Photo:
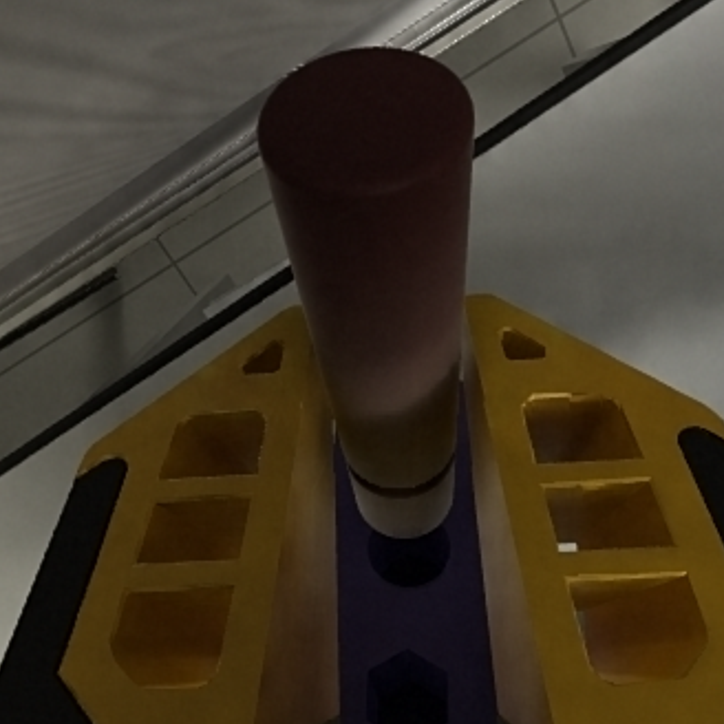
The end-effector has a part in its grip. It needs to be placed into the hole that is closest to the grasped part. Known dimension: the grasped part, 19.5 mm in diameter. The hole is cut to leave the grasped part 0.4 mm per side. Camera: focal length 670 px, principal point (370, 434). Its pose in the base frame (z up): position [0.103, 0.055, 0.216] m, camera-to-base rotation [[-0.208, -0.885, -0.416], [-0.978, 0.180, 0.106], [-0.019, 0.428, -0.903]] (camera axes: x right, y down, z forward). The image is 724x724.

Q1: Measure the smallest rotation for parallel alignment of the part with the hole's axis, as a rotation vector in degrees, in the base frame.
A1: [1, 6, 0]
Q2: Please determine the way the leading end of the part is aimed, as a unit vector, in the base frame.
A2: [-0.79, 0.09, -0.60]
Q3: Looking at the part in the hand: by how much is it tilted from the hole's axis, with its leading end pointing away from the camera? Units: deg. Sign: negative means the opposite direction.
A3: 6
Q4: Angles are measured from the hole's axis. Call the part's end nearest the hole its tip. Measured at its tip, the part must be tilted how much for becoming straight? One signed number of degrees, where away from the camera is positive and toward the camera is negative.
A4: -6°
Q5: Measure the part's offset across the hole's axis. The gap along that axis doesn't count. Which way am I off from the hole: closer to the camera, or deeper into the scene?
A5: Closer to the camera.
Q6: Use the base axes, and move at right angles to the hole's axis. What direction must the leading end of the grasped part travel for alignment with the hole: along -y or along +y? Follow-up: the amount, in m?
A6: 0.0001 m +y
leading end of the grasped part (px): (404, 494)
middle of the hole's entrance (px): (408, 547)
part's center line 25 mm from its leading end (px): (398, 438)
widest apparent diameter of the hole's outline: 83 px
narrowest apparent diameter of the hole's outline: 77 px
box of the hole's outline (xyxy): [367, 509, 450, 587]
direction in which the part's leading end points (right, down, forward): [0.09, 0.46, 0.88]
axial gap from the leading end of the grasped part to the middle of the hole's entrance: 0.0316 m
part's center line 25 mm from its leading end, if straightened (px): (398, 425)
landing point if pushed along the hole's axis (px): (410, 555)
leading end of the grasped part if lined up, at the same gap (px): (402, 484)
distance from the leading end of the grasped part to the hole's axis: 0.0023 m
